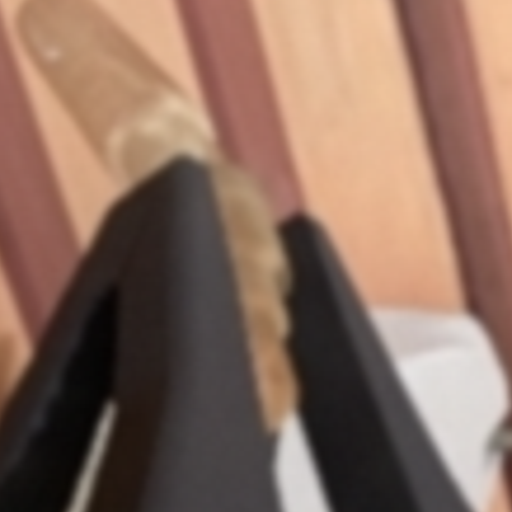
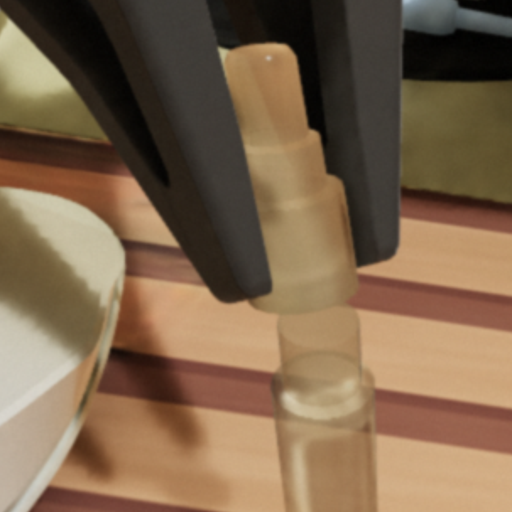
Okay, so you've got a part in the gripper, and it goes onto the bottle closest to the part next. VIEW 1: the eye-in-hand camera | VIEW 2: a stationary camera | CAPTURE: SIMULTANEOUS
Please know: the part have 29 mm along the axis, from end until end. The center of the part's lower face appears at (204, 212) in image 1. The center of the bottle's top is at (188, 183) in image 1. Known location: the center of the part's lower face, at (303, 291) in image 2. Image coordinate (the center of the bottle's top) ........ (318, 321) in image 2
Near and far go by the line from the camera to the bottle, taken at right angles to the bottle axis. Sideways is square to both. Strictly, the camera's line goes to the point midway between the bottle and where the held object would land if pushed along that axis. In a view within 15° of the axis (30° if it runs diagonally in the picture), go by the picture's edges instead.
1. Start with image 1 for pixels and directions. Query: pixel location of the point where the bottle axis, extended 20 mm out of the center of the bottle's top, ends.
(251, 261)

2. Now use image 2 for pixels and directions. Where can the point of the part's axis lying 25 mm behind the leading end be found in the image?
(265, 87)

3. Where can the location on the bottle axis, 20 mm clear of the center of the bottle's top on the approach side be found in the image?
(310, 186)

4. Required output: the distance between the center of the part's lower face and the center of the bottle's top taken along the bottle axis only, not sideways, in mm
4.5 mm

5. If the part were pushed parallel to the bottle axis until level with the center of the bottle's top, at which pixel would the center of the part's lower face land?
(305, 318)

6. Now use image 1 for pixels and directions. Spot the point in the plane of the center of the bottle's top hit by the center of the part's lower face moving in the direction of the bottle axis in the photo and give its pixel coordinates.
(191, 196)

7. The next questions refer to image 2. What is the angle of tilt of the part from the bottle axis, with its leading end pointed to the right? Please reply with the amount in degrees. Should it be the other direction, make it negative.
6

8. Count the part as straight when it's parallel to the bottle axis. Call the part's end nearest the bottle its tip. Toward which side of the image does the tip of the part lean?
Right

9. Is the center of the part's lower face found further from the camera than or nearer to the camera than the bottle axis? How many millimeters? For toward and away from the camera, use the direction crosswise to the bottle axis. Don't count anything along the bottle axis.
Further, 0.6 mm

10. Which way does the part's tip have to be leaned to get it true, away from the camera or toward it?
Away

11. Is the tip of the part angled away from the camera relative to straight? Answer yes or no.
no
